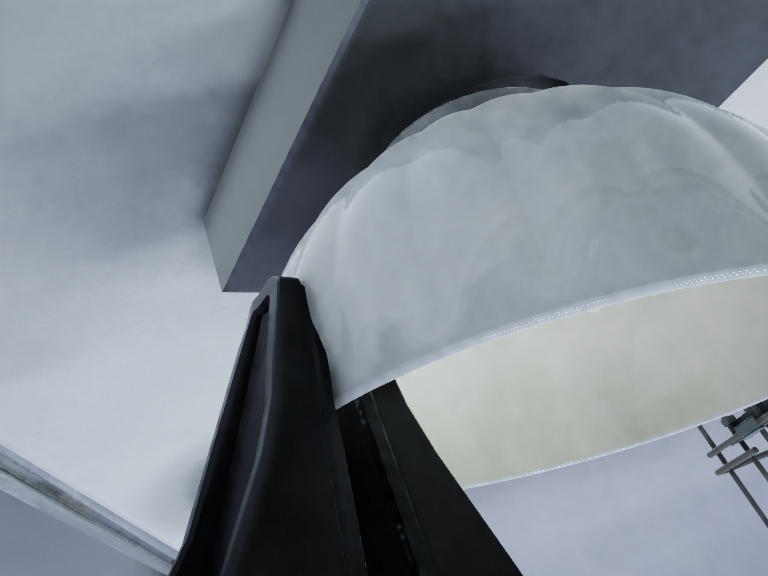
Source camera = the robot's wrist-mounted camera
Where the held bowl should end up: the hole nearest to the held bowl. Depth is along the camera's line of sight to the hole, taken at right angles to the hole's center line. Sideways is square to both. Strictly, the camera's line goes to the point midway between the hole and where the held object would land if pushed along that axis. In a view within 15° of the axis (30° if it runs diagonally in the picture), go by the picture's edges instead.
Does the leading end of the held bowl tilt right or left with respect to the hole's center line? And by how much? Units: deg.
right, 10 degrees
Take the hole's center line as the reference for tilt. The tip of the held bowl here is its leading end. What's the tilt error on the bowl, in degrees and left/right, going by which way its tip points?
10° right
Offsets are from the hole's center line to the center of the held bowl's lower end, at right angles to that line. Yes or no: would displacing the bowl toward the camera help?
No
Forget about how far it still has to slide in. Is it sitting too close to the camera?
Yes
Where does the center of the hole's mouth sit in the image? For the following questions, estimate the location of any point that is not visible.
[476, 186]
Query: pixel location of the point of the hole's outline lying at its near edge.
[428, 110]
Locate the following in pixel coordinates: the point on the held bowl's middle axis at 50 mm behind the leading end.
[540, 351]
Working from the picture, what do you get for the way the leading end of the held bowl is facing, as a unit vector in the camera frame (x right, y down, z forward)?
[-0.20, -0.86, 0.47]
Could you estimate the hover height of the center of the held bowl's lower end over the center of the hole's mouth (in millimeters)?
7.6 mm
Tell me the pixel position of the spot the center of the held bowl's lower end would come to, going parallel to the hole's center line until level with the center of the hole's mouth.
[464, 151]
